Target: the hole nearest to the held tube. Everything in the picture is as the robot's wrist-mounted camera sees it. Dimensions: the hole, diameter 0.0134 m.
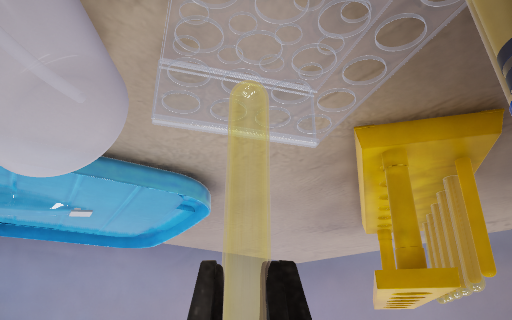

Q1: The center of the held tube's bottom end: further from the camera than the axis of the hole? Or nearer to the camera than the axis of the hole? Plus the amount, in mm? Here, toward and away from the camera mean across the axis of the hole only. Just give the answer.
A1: 2.0 mm further
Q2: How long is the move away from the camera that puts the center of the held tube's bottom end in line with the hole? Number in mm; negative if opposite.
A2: -2.0
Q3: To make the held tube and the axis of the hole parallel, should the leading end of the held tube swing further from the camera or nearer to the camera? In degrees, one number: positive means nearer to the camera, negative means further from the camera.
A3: +1
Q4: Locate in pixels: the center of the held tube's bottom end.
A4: [249, 83]
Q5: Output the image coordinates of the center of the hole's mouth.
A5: [259, 50]
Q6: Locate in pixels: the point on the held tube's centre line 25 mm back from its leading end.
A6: [248, 160]
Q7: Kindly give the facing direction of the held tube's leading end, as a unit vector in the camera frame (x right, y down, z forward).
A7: [0.01, -0.91, 0.42]
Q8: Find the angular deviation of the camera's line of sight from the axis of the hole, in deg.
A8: 50
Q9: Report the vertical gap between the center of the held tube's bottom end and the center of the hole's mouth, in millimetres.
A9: 10.6
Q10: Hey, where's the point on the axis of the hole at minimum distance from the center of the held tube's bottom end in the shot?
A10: [259, 79]
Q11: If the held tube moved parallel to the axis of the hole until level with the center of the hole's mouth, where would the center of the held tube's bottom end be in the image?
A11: [249, 54]
